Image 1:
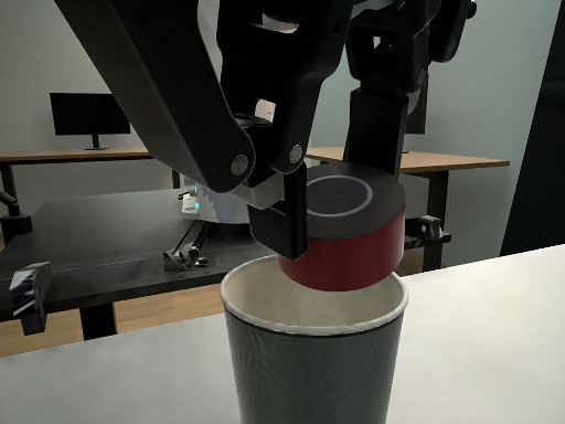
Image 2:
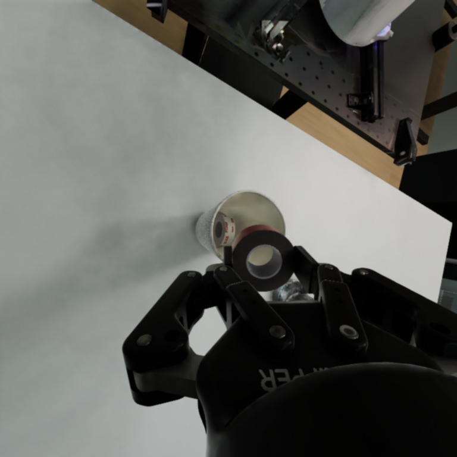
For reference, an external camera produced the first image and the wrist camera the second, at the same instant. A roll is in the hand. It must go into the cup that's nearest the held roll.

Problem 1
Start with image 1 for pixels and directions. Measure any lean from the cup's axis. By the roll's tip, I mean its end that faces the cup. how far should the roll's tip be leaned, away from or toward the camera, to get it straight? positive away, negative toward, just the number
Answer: -22°
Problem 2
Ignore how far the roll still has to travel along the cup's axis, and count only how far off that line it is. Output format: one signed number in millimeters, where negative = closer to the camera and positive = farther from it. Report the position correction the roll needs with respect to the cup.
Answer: 16
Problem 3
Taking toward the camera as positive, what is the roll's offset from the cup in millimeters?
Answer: 16 mm
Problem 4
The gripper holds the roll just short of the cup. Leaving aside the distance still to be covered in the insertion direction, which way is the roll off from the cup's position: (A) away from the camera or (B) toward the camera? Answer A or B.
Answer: B
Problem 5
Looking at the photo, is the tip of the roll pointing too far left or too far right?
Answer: It's pointing too far right.
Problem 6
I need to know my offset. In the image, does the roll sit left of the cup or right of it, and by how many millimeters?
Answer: Right of it, 11 mm
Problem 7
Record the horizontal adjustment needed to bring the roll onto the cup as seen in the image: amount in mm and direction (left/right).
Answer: 11 mm left
